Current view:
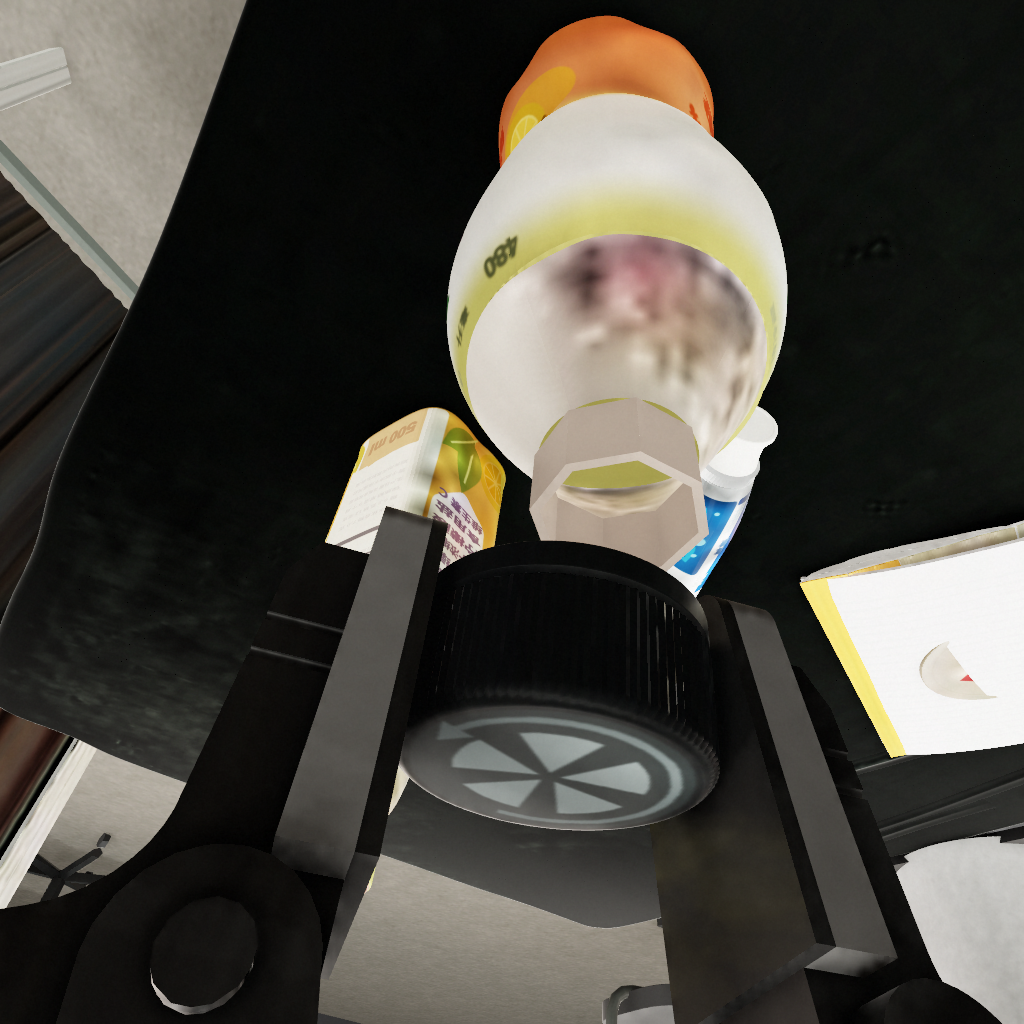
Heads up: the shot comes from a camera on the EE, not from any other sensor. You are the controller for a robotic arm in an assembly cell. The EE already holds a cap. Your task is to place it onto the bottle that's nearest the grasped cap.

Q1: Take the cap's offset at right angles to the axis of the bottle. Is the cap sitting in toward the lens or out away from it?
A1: in
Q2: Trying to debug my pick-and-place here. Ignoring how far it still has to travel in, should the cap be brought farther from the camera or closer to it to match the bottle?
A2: Farther
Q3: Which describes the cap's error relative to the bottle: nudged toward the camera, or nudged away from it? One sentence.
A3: It's nudged toward the camera.
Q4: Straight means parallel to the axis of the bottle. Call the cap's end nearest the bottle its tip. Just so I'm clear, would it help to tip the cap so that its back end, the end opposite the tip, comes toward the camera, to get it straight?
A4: Yes
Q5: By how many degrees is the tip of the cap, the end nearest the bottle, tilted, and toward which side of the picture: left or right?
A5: 2° to the right
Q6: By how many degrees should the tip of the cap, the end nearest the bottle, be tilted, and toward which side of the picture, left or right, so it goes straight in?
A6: 2° to the left
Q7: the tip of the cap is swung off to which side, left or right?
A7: right
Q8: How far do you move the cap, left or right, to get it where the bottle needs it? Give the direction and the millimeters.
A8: 7.4 mm right
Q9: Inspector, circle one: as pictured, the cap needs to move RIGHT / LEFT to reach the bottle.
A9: Right
